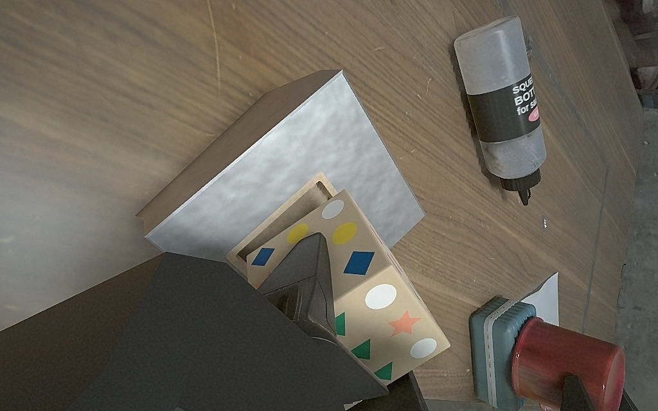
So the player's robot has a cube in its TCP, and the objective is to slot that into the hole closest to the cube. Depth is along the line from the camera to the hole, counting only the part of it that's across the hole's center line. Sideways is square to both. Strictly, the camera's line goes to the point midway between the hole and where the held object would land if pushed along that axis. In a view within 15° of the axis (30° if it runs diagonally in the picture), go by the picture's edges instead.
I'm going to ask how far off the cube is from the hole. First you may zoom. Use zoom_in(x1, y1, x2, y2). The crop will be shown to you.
zoom_in(130, 100, 420, 390)
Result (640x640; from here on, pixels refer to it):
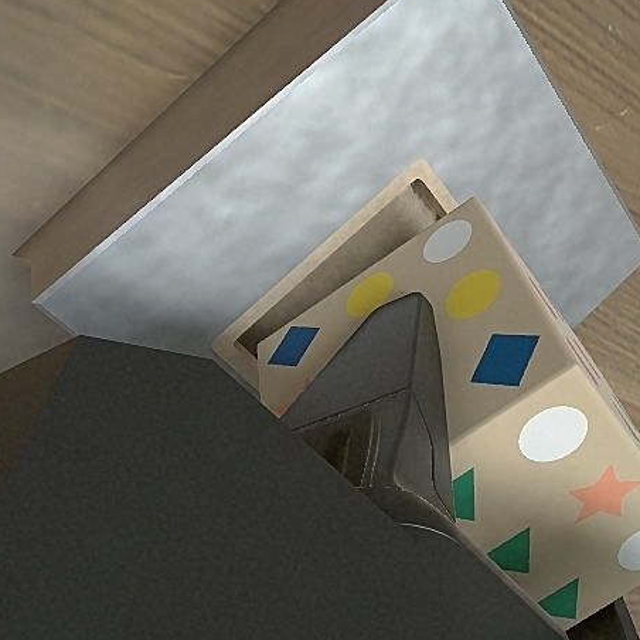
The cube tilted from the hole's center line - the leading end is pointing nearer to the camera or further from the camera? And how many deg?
0 degrees
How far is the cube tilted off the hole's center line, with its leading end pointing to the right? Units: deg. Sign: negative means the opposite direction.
+15
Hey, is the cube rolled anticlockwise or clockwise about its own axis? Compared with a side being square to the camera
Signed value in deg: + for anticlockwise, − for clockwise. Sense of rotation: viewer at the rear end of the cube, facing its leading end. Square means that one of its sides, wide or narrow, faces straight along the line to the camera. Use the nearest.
+16
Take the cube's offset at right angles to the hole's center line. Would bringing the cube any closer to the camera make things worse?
Yes
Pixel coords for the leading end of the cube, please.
(433, 349)
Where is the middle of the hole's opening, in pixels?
(395, 335)
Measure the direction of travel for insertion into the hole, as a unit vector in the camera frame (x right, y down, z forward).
[-0.44, -0.31, 0.85]
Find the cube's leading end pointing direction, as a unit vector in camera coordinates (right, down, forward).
[-0.23, -0.48, 0.84]
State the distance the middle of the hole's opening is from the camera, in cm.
20.4 cm
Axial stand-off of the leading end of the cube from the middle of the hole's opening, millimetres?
21 mm
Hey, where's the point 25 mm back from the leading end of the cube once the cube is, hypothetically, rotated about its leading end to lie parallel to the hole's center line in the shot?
(486, 403)
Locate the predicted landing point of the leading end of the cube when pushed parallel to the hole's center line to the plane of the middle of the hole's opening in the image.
(397, 313)
